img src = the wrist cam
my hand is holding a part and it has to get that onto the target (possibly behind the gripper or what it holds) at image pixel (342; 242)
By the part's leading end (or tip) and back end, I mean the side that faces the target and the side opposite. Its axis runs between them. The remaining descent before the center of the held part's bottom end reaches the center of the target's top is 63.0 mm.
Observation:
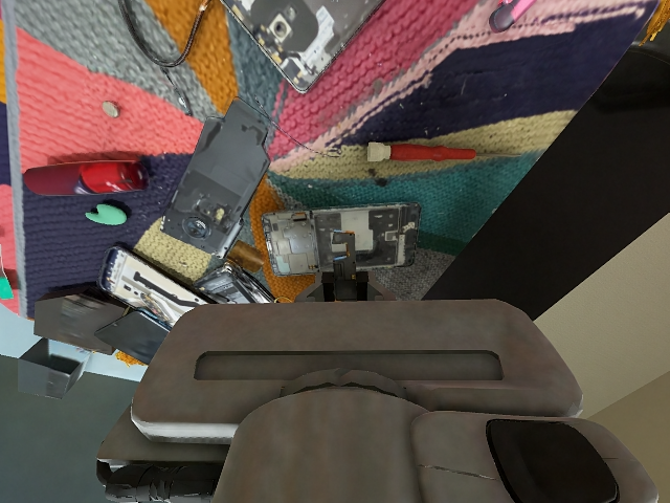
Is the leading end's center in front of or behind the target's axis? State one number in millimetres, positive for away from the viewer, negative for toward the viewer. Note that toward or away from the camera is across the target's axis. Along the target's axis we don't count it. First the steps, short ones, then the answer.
Leading end at [345, 267], target at [342, 242]
Gap along the axis ≈ 63.0 mm
Pushed straight on, it lands at [341, 231]
Its miss has a component of 11.3 px toward the viewer
Scale that way ≈ 0.88 px/mm
Offset = 11.3 / 0.88 = 12.8 mm
So: -12.8

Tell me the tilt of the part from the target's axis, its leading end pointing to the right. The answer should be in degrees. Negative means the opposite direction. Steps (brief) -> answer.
Leading end at [345, 267]
10 mm back along its center line: [345, 275]
If it were straight, that would be at [346, 275]
The difference has a component of 0.8 px to the left
At about 1.33 px/mm, that's 0.8 / 1.33 = 0.6 mm
Its back end leans asin(0.6 / 10) = 3° that way, so its leading end points to the right
So: 3

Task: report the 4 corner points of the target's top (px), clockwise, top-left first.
[259, 212], [422, 201], [414, 268], [273, 277]

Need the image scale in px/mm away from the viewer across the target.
0.9
